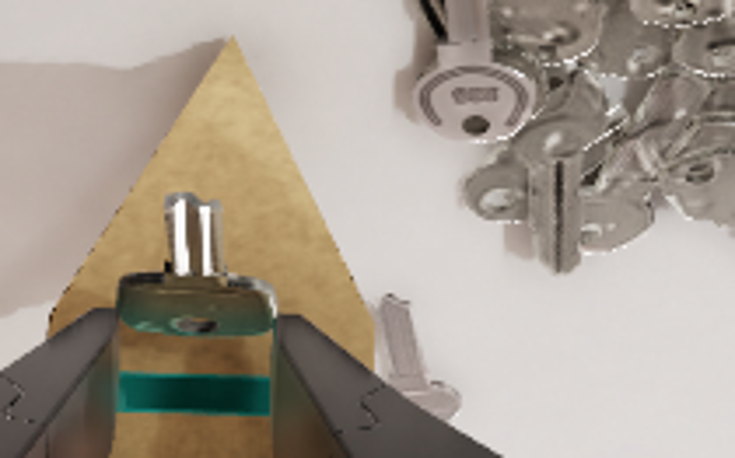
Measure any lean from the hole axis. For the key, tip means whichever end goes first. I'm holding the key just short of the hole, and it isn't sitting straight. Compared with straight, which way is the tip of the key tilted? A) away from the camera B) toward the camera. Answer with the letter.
A

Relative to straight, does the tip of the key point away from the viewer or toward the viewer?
away

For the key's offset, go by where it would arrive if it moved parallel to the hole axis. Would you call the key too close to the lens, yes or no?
No
